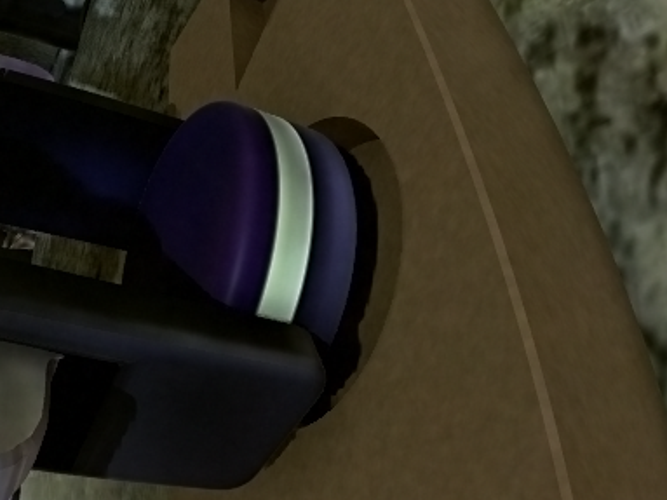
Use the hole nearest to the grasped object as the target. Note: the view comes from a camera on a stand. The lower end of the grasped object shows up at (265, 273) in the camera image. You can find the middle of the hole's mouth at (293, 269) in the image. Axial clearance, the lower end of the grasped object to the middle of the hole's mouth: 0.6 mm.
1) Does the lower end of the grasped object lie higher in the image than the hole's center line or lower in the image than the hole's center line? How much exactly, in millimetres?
Lower, 1 mm

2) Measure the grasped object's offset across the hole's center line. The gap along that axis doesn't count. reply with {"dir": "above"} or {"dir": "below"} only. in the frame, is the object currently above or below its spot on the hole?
{"dir": "below"}

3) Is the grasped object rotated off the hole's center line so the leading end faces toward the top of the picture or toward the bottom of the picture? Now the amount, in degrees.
0 deg

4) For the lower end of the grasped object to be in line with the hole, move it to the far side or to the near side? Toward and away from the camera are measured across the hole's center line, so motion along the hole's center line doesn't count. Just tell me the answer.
Near side

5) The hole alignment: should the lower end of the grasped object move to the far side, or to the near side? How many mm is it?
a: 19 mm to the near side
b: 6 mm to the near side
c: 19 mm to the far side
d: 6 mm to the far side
b
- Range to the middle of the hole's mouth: 8.0 cm
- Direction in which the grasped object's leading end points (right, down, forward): [0.85, 0.18, 0.50]
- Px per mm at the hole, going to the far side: 4.0
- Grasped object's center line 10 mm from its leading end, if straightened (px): (198, 257)
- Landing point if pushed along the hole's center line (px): (269, 274)
